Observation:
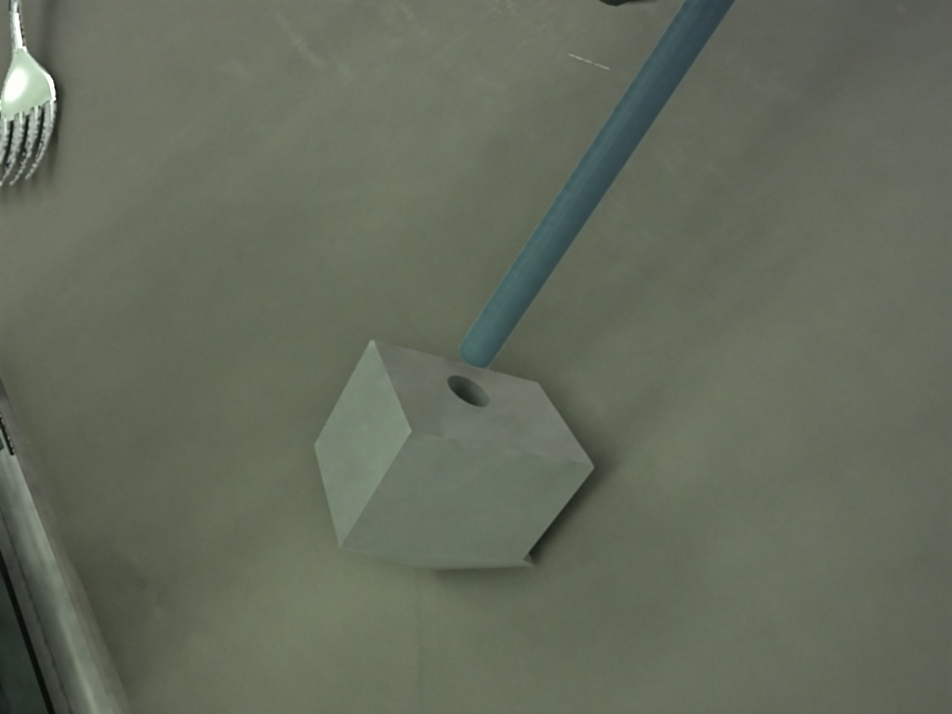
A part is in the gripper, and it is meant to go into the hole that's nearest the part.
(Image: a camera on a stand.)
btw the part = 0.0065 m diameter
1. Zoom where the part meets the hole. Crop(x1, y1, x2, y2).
crop(370, 180, 640, 450)
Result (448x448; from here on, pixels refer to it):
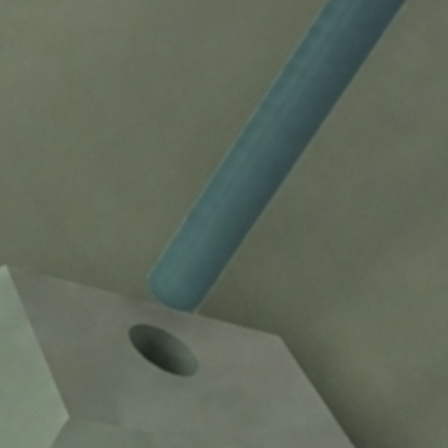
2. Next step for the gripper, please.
Swing the part's back end 3° closer to the camera, pivoting on its leading end. Shift the part 2.6 mm right and 1.3 mm farther from the camera. Then slide it straight in.
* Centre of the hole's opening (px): [164, 349]
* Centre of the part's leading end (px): [168, 299]
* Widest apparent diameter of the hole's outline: 81 px
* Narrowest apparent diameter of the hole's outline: 35 px
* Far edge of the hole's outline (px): [172, 335]
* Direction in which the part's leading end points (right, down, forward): [-0.52, 0.78, 0.34]
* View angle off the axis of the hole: 64°
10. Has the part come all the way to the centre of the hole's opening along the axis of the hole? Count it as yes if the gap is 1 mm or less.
No
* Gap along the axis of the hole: 6.1 mm
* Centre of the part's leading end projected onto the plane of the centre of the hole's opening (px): [141, 342]
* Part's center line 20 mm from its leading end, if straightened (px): [263, 146]
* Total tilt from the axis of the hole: 4°
